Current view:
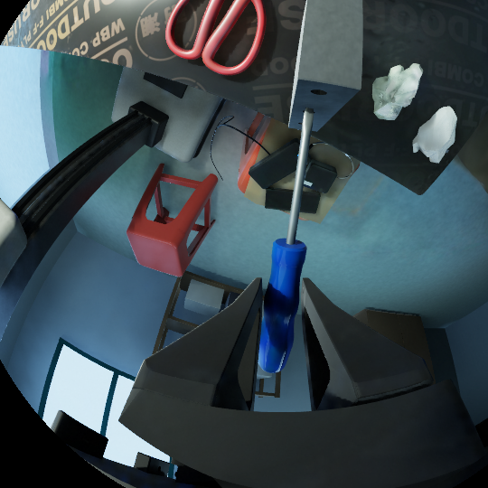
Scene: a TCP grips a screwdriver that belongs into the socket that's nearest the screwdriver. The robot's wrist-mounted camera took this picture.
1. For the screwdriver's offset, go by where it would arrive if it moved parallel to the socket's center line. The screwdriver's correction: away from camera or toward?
Away from the camera.
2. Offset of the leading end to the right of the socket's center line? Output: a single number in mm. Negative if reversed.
0.2
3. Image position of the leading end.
[309, 108]
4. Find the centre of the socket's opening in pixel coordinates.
[308, 112]
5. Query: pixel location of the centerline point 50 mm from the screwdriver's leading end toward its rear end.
[294, 217]
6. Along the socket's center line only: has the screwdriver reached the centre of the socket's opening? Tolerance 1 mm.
Yes
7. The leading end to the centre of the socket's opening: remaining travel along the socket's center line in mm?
0.7 mm
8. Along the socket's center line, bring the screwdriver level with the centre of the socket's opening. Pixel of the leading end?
[309, 106]
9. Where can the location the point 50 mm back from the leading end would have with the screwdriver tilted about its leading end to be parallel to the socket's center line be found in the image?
[297, 217]
